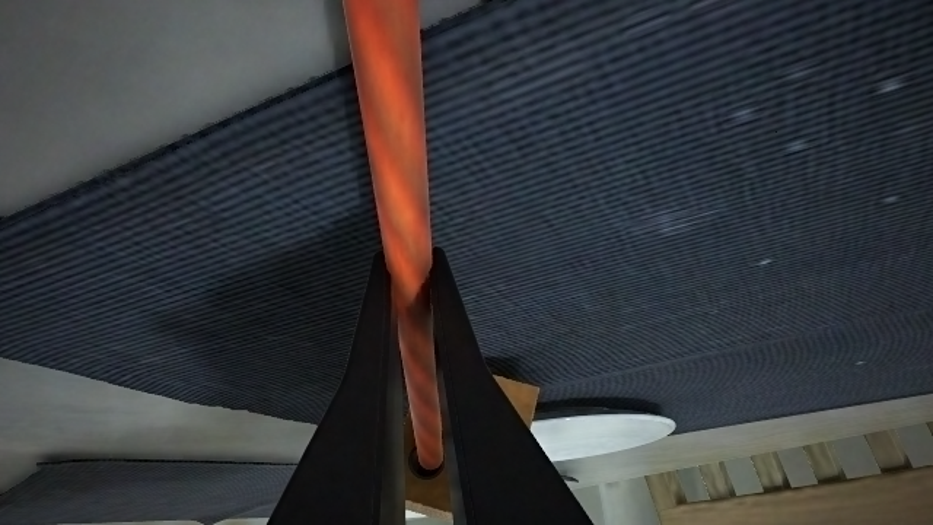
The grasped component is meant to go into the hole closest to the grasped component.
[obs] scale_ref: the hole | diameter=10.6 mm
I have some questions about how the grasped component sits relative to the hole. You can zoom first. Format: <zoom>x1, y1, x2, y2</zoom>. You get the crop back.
<zoom>360, 375, 510, 525</zoom>
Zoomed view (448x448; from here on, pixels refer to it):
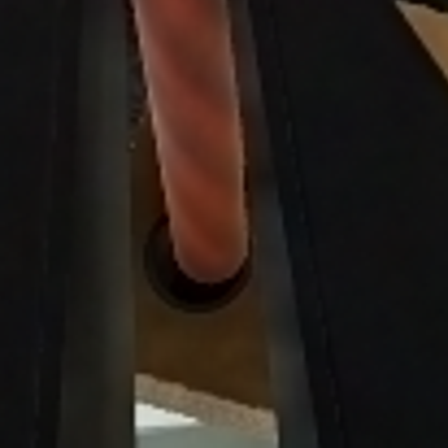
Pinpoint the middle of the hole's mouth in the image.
[198, 256]
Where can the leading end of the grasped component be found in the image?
[210, 247]
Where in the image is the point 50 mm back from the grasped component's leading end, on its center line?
[194, 96]
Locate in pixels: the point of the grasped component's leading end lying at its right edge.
[247, 247]
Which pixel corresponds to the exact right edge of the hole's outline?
[244, 256]
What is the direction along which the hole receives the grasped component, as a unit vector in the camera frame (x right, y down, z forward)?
[-0.02, 0.42, 0.91]
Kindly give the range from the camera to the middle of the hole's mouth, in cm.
24.0 cm
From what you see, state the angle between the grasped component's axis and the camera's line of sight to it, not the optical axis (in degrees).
16 degrees
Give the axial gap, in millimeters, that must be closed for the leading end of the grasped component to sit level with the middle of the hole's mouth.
Hard to tell when looking along the axis: roughly 0 to 19 mm. A side view would settle it.
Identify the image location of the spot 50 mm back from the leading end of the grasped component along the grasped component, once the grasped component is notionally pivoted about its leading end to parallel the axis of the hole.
[196, 164]
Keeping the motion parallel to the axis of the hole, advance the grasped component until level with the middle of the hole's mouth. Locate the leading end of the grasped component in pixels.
[211, 252]
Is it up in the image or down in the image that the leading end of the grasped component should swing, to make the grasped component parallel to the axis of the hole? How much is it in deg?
up, 7 degrees
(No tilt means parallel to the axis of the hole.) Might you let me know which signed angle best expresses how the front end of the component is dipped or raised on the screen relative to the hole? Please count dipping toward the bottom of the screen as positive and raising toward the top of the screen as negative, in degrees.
+7°
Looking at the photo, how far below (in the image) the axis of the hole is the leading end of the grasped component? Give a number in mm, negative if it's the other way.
-0.4
